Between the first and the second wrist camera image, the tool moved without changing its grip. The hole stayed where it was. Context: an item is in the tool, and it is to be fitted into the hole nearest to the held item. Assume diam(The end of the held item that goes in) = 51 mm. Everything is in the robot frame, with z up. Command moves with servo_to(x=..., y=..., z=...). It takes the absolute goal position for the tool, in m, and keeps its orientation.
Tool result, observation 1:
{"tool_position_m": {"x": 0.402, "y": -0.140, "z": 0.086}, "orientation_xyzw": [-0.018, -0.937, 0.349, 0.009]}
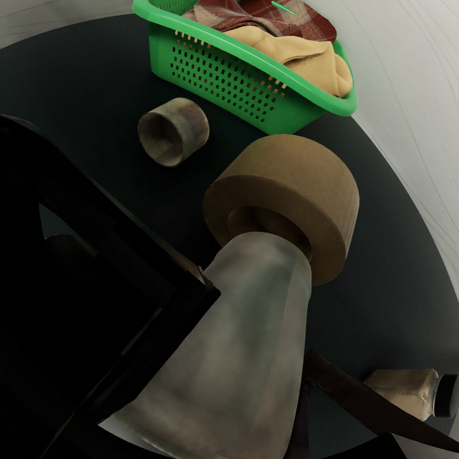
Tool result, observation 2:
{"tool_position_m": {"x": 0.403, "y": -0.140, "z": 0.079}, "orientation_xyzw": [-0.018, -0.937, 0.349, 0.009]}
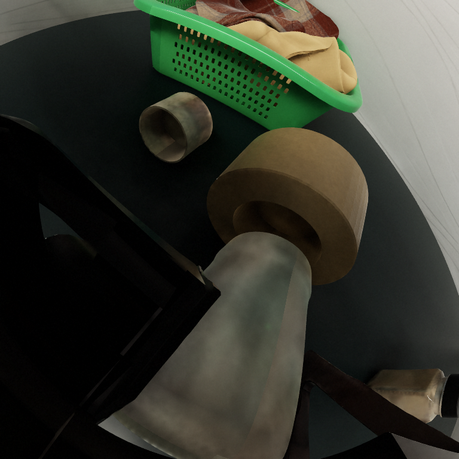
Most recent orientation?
[-0.018, -0.937, 0.349, 0.009]

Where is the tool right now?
{"x": 0.403, "y": -0.140, "z": 0.079}

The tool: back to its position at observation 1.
servo_to(x=0.402, y=-0.140, z=0.086)

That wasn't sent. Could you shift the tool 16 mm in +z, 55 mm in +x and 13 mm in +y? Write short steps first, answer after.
Now at {"x": 0.403, "y": -0.140, "z": 0.079}
Move by {"x": 0.055, "y": 0.013, "z": 0.016}
x: 0.403 + 0.055 = 0.458
y: -0.140 + 0.013 = -0.127
z: 0.079 + 0.016 = 0.095
So: servo_to(x=0.458, y=-0.127, z=0.095)
